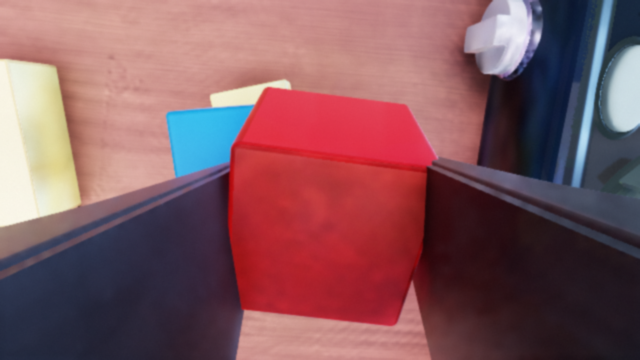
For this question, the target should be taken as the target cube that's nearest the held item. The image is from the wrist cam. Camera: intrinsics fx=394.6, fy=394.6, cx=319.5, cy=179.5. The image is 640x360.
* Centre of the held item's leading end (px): [327, 162]
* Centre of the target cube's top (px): [238, 171]
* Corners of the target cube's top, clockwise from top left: [163, 111], [297, 100], [308, 226], [182, 237]
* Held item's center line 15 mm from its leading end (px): [327, 198]
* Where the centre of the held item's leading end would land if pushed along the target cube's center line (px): [325, 159]

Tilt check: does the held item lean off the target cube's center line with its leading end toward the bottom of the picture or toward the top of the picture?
Up

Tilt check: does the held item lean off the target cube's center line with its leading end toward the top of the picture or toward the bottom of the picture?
Up

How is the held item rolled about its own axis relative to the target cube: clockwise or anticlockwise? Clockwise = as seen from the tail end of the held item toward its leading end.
Clockwise

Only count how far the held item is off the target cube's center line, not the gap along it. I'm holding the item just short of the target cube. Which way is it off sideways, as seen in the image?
Right.

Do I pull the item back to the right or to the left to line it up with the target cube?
left

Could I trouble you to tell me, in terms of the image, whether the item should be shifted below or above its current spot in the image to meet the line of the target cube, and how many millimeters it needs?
Below, 3 mm
